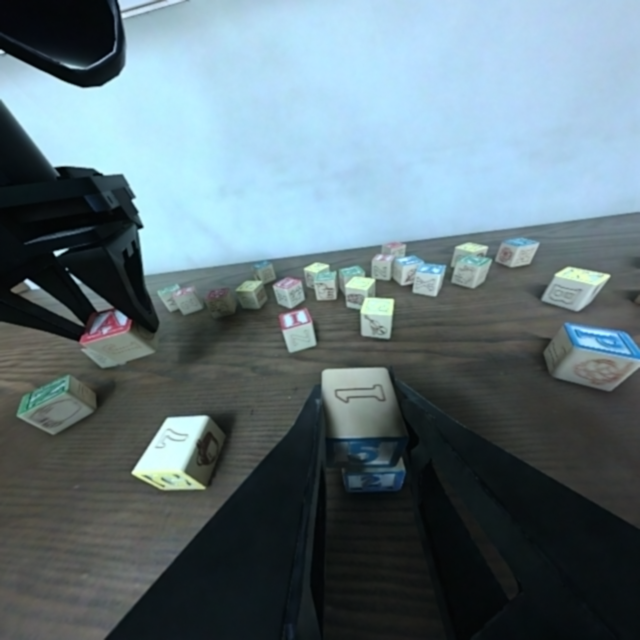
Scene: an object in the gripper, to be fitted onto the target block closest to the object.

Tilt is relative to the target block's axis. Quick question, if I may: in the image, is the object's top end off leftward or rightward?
It is off 4° rightward.
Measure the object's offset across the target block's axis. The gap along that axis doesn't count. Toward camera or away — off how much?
2.7 mm toward the camera.
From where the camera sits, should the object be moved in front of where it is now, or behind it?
behind
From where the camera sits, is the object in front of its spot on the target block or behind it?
in front
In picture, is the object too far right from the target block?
No
